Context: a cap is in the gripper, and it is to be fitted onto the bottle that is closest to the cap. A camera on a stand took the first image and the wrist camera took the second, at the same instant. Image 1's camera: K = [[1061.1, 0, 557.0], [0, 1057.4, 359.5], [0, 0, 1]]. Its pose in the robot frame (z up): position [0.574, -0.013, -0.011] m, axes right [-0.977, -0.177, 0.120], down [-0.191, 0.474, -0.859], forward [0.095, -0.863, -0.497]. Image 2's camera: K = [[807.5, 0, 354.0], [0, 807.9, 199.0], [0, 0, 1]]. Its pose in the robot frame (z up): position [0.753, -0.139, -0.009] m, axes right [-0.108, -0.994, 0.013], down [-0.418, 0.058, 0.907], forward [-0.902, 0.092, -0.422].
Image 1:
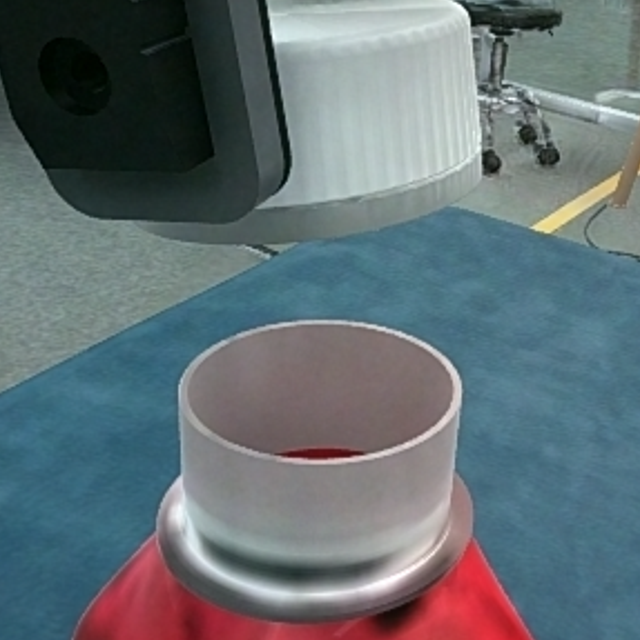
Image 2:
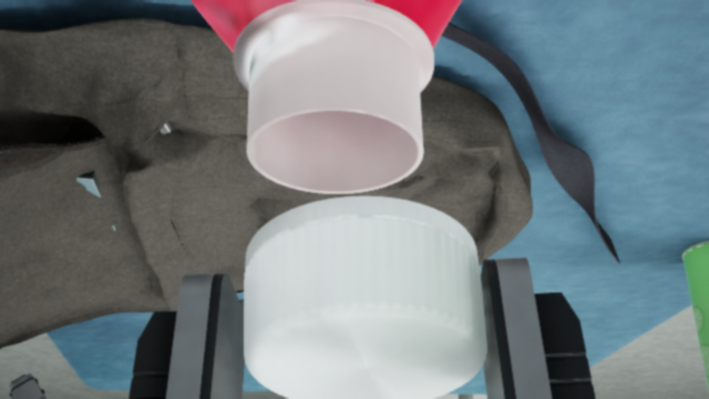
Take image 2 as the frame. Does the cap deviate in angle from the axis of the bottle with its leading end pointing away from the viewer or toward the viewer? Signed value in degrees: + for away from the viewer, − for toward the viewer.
10
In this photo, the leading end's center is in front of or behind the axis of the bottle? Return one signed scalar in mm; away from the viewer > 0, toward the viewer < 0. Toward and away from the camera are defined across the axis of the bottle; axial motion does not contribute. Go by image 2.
-5
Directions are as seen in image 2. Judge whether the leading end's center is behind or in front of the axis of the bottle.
in front
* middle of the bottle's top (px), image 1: (324, 383)
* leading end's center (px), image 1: (309, 186)
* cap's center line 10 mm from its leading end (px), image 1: (296, 102)
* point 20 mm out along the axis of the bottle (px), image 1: (326, 237)
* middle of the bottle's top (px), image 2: (335, 156)
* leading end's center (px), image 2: (361, 262)
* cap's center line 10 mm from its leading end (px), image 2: (363, 313)
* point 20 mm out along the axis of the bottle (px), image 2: (336, 252)
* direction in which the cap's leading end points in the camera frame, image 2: [-0.02, -0.82, 0.58]
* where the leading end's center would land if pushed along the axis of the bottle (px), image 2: (359, 144)
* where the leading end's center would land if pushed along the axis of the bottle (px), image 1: (309, 357)
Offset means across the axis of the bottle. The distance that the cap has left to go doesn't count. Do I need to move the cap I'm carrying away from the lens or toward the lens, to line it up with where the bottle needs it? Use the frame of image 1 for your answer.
I need to move it toward the lens.
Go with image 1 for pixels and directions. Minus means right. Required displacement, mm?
-2 mm
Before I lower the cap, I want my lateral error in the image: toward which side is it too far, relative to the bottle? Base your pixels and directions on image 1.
The left.
